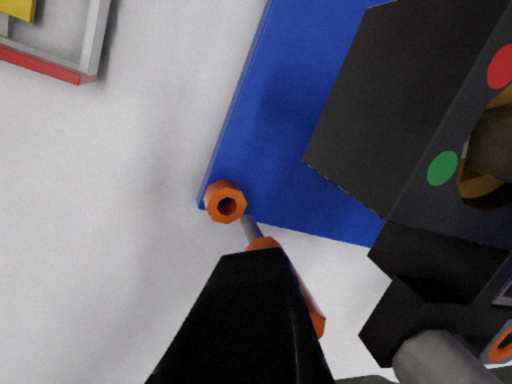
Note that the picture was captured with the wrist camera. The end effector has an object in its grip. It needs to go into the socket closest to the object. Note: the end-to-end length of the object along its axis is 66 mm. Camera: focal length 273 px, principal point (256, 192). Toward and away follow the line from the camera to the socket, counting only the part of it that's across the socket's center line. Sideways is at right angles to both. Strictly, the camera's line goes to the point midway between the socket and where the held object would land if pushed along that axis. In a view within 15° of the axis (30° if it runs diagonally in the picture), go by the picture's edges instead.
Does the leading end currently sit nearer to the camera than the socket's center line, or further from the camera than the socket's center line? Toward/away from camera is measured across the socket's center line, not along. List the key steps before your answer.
Leading end at (245, 217), socket at (227, 206)
Gap along the axis ≈ 13.1 mm
Pushed straight in, it lands at (238, 205)
Its miss has a component of 3.8 px further from the camera
Scale that way ≈ 1.69 px/mm
Offset = 3.8 / 1.69 = 2.2 mm
Answer: Further
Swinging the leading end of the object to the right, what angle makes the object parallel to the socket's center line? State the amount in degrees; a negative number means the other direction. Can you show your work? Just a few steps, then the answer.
Leading end at (245, 217)
20 mm back along its center line: (256, 240)
If it were straight, that would be at (257, 240)
The difference has a component of 0.7 px to the left
At about 2.44 px/mm, that's 0.7 / 2.44 = 0.3 mm
Its back end leans asin(0.3 / 20) = 1° that way, so its leading end points to the right
Answer: -1
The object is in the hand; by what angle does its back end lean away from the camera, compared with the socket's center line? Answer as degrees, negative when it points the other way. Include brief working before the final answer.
If it were straight, the object would be seen about 33° from end-on
It's seen about 32° from end-on
Its back end leans 33 - 32 = 1° nearer to the camera, so its leading end points further from the camera
Answer: -1
